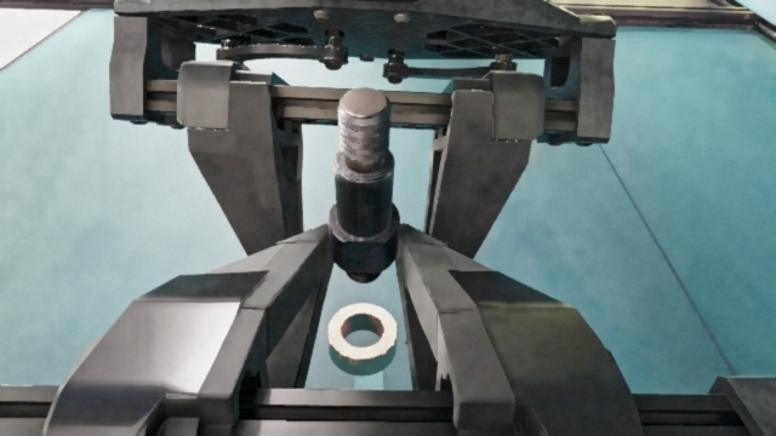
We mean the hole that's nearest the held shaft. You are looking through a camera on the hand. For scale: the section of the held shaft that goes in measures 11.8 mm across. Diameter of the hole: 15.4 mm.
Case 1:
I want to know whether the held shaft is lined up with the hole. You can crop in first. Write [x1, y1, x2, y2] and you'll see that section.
[230, 110, 510, 390]
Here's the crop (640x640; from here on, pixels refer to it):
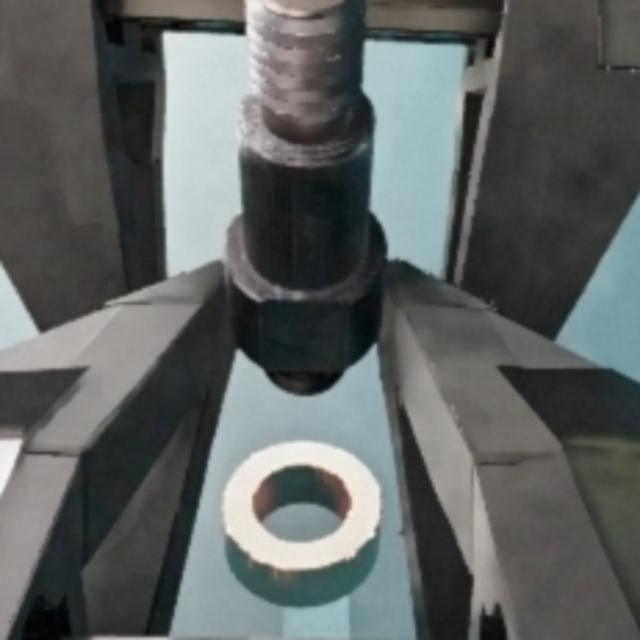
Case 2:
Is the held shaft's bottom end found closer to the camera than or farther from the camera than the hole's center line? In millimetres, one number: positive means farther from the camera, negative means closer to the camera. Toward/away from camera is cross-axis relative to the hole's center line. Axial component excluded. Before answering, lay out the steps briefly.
Leading end at [303, 365], hole at [302, 502]
Gap along the axis ≈ 32.0 mm
Pushed straight in, it lands at [304, 510]
Its miss has a component of 8.0 px closer to the camera
Scale that way ≈ 5.15 px/mm
Offset = 8.0 / 5.15 = 1.6 mm
So: -1.6
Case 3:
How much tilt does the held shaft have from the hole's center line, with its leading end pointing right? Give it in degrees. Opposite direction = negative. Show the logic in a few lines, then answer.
Leading end at [303, 365]
50 mm back along its center line: [304, 103]
If it were straight, that would be at [303, 49]
The difference has a component of 1.3 px right
At about 9.17 px/mm, that's 1.3 / 9.17 = 0.1 mm
Its top leans asin(0.1 / 50) = 0° that way
So: 0
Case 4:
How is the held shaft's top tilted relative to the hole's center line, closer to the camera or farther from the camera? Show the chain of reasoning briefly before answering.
If it were straight, the held shaft would be seen about 45° from end-on
It's seen about 34° from end-on
Its top leans 45 - 34 = 11° closer to the camera, so its leading end points farther from the camera
So: closer
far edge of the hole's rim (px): [302, 464]
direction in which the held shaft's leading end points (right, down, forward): [-0.04, 0.63, 0.77]
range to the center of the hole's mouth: 19.1 cm
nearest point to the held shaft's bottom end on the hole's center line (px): [301, 357]
